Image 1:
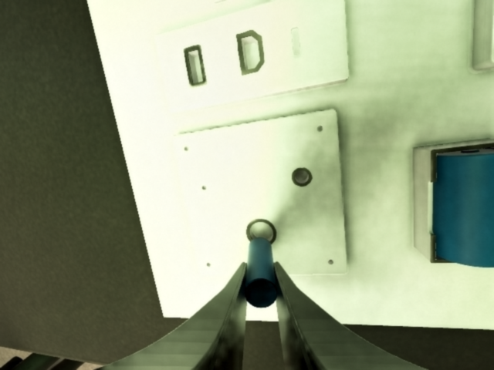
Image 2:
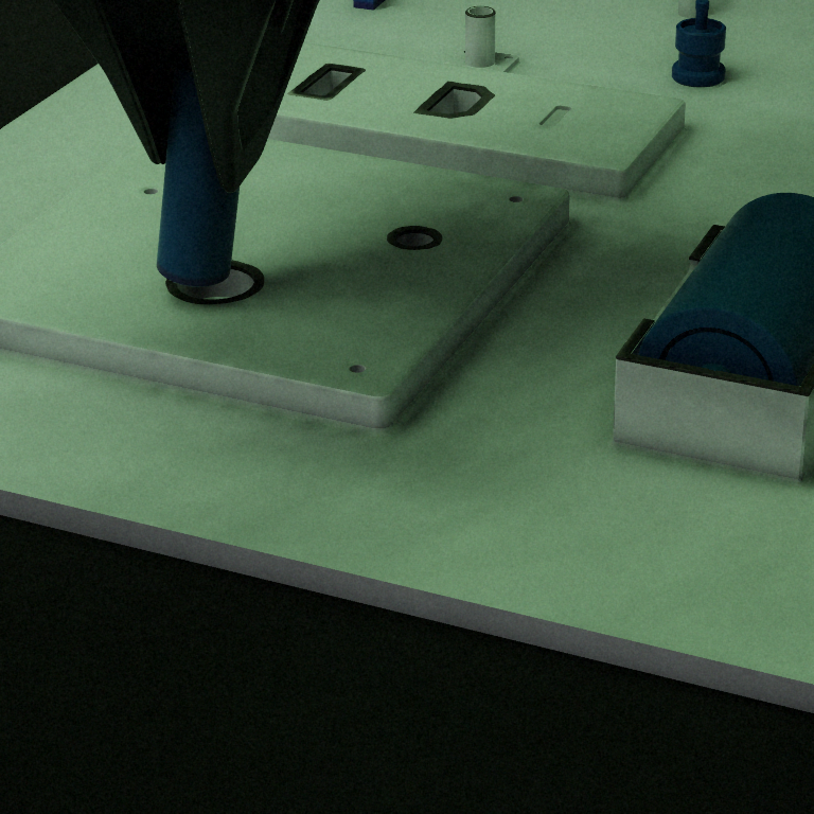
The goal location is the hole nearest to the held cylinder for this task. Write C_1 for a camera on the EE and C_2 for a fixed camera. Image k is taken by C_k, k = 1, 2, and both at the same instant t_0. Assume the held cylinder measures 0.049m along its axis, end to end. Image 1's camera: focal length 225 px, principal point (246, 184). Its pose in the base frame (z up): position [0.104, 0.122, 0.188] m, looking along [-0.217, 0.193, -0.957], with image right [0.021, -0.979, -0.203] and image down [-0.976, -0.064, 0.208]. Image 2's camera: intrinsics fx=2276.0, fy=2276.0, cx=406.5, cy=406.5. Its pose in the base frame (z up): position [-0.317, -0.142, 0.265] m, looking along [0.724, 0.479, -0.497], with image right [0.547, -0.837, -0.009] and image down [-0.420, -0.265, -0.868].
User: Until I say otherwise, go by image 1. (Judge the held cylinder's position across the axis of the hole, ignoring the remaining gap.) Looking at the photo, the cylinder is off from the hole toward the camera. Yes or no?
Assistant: No

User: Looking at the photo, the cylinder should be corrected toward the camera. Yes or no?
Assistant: Yes

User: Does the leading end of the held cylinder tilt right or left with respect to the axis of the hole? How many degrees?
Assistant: 8° left

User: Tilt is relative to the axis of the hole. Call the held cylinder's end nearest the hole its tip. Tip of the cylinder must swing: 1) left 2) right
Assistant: 2

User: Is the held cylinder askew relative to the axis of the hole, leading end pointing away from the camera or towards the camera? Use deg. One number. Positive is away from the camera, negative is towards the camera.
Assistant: 4

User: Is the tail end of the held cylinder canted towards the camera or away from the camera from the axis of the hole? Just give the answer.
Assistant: Towards

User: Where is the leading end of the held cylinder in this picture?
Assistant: (260, 247)

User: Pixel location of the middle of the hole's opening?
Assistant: (261, 233)

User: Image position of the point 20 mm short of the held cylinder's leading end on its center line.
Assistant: (260, 262)

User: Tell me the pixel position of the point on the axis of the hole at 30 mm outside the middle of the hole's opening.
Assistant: (254, 254)

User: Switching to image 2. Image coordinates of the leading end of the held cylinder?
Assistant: (193, 269)

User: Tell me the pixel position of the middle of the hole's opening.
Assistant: (215, 281)

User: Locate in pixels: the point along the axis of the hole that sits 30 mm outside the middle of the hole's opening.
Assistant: (208, 156)

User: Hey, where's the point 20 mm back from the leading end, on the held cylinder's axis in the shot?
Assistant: (201, 188)

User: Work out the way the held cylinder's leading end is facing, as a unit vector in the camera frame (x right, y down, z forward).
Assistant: [-0.14, 0.83, 0.54]

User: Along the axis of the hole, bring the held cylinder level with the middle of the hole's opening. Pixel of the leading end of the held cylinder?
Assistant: (194, 295)

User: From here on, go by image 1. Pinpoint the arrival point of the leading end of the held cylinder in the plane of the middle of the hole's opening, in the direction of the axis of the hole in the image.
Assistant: (261, 243)

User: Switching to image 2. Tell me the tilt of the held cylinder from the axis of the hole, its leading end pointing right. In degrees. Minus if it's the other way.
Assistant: -8

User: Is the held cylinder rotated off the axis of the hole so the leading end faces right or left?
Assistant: Left
